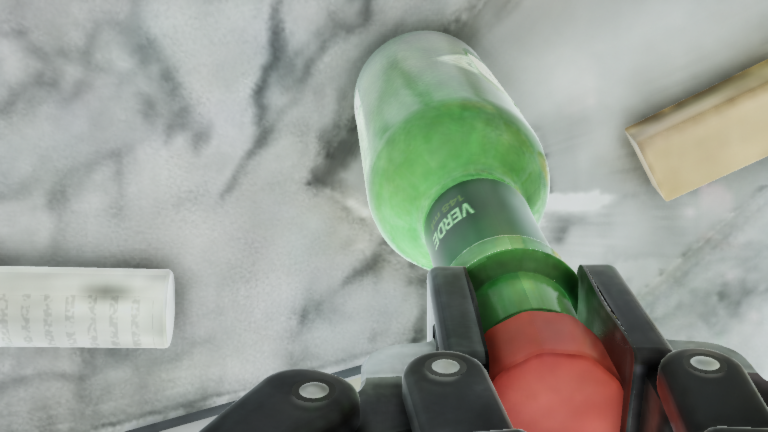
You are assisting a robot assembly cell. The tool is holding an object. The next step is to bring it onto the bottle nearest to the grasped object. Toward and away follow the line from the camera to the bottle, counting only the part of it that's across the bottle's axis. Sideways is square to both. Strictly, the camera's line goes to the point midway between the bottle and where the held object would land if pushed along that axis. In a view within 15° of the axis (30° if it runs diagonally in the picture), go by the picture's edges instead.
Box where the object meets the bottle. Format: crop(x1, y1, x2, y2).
crop(420, 212, 640, 432)
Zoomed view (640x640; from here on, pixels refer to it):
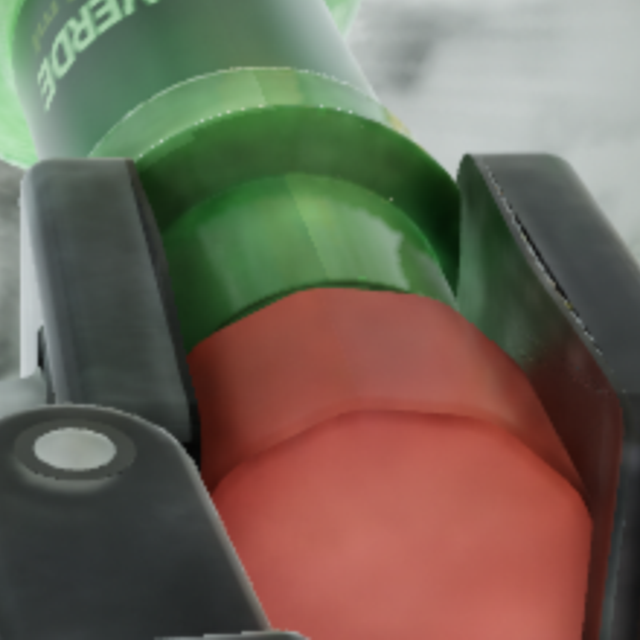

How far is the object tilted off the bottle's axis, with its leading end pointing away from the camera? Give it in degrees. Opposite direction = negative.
+5

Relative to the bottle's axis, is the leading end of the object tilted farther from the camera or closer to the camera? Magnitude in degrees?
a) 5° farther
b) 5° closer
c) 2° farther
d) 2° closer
a

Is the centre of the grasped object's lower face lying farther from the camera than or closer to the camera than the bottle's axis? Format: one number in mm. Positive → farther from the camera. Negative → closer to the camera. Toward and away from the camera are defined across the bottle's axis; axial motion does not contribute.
+0.2

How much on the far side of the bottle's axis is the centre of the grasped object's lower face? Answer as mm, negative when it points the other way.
+0.2

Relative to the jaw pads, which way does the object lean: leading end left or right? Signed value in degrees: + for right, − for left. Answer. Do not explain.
0

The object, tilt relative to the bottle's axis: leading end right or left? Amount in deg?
Right, 1°
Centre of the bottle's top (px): (326, 430)
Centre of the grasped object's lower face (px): (338, 466)
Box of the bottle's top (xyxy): [158, 280, 494, 573]
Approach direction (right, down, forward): [-0.07, -0.39, 0.92]
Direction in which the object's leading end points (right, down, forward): [-0.03, -0.33, 0.94]
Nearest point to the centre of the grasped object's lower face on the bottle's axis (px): (339, 462)
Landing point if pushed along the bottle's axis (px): (325, 434)
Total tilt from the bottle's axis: 5°
